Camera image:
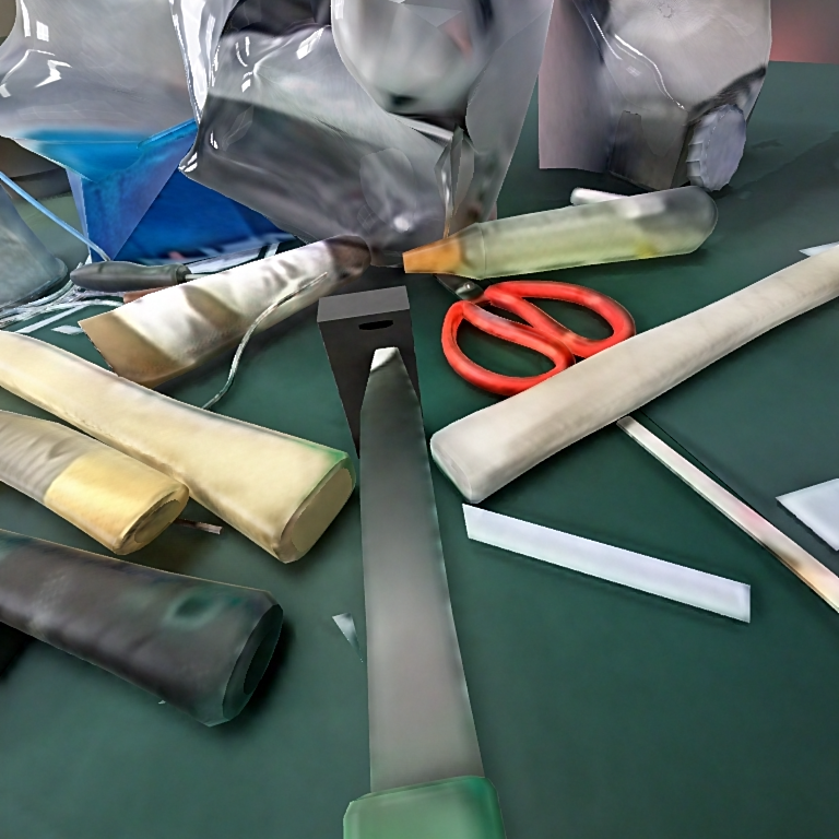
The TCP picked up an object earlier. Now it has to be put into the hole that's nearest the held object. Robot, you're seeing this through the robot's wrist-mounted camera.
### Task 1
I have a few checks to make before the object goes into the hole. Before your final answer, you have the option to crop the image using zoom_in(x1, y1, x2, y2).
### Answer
zoom_in(340, 270, 480, 410)
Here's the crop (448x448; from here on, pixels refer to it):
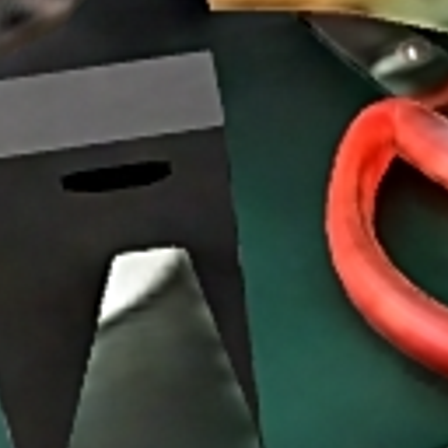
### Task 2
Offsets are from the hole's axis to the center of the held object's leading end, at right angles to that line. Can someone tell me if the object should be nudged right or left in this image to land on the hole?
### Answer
It should be nudged left.
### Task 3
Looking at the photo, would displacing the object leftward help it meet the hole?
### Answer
Yes
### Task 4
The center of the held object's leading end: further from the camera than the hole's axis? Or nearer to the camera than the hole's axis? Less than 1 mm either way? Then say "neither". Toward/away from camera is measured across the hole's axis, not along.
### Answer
Further
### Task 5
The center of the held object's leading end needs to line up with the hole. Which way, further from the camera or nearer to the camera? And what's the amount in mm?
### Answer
Nearer, 9.3 mm
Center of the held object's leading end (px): (150, 256)
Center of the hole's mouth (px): (116, 178)
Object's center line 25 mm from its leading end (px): (168, 394)
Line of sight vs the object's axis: 34 degrees
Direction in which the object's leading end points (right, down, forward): [-0.13, -0.68, 0.72]
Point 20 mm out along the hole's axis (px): (125, 284)
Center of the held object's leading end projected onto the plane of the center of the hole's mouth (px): (148, 246)
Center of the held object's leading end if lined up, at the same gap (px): (117, 188)
